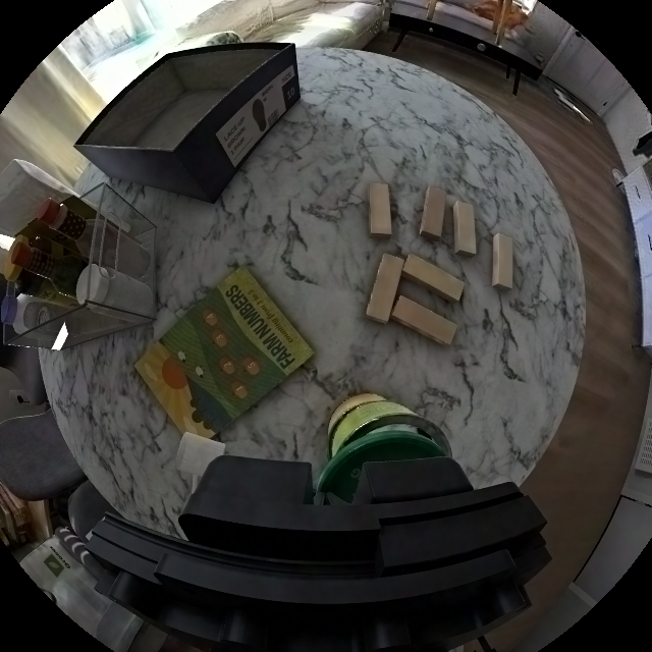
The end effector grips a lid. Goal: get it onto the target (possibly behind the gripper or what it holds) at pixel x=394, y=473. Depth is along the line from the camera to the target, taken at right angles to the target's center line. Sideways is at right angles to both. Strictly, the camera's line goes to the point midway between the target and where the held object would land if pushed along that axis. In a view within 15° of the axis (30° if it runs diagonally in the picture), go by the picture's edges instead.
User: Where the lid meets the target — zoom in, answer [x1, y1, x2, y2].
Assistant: [250, 350, 500, 600]
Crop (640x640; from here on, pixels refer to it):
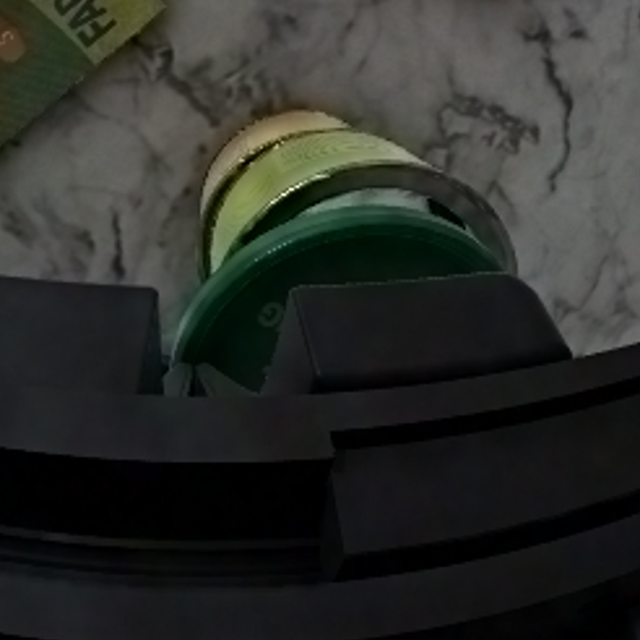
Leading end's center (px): [351, 368]
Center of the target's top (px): [371, 315]
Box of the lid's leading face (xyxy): [170, 204, 516, 497]
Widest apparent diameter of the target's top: 322 px
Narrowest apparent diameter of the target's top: 272 px
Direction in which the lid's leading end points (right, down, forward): [0.00, 0.09, 1.00]
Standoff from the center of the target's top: 1.41 cm
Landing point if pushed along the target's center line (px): [341, 344]
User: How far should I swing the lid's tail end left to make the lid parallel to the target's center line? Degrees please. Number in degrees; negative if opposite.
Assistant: 0
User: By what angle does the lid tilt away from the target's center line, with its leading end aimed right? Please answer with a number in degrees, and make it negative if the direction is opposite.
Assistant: 0
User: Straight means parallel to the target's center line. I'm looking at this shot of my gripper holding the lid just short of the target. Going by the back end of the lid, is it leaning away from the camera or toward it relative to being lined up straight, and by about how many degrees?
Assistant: Away from the camera, 3°
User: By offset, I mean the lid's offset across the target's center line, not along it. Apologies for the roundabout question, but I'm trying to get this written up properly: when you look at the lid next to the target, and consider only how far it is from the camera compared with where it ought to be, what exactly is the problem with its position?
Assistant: It's too far from the camera
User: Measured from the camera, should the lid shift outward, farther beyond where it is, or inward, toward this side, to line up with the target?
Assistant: Inward
